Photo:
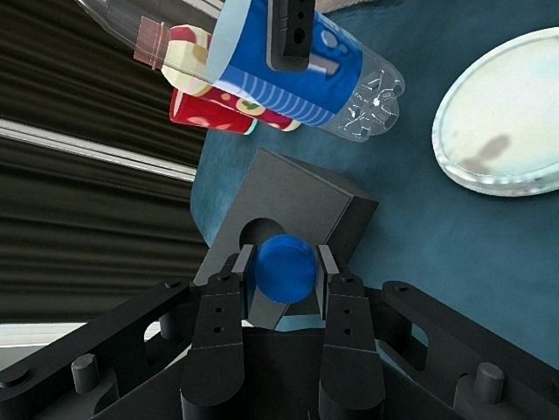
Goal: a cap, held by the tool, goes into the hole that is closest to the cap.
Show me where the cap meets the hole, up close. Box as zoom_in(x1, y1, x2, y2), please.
zoom_in(220, 160, 430, 370)
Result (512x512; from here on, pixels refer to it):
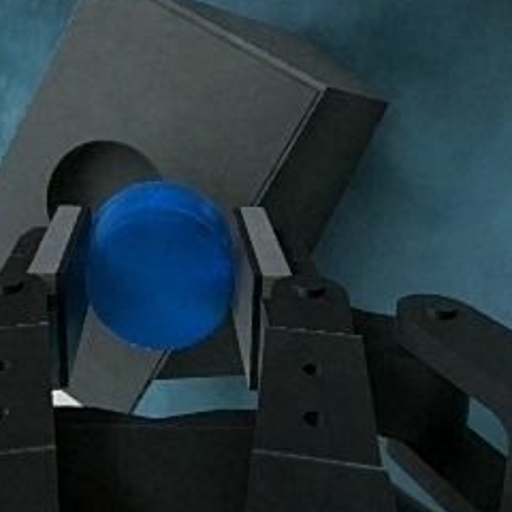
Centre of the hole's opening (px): x=106, y=205
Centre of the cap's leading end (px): x=160, y=249
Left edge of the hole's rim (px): x=45, y=201
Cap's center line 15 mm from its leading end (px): x=160, y=279
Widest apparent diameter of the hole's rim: 133 px
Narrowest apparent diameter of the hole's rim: 120 px
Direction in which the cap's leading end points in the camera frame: [0.02, -0.24, 0.97]
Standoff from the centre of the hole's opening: 20 mm
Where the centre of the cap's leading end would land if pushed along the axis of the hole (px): x=182, y=228

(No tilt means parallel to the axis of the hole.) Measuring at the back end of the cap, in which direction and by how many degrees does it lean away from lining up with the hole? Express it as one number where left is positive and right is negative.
-16°

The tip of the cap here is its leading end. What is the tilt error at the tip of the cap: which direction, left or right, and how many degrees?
Left, 16°

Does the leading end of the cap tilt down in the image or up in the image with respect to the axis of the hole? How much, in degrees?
Up, 9°

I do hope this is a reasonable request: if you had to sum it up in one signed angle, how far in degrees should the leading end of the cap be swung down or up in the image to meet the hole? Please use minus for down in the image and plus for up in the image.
-9°

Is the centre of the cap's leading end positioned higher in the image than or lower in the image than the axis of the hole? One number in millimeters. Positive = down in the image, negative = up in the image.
5

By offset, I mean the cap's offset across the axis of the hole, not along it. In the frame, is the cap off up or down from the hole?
down
